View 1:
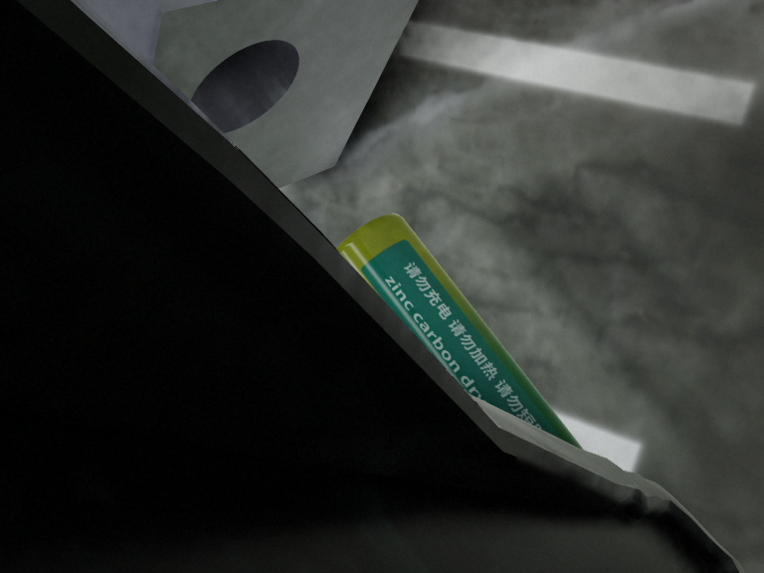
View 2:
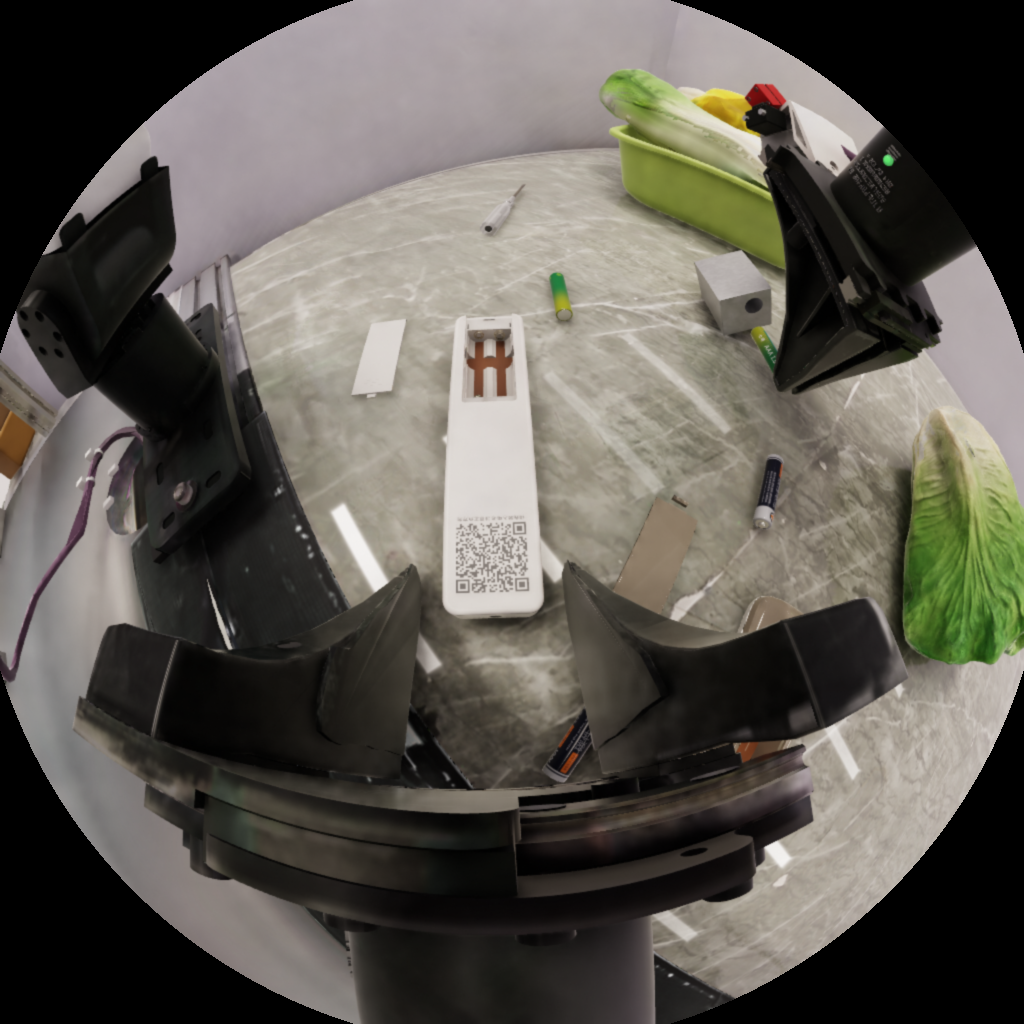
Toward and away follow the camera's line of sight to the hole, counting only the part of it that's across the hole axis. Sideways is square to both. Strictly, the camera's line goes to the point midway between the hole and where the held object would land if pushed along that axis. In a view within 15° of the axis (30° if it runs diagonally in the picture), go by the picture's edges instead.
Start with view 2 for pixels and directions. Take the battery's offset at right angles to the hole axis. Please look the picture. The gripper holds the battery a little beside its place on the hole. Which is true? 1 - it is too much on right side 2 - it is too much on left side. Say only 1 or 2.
2
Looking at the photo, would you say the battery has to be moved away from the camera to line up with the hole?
No
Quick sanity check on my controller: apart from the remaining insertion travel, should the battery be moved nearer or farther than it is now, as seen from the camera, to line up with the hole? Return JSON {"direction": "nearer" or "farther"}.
{"direction": "nearer"}
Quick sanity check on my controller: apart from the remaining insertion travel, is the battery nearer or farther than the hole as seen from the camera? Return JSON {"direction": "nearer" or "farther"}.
{"direction": "farther"}
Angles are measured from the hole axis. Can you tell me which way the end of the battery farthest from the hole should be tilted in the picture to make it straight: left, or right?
Left
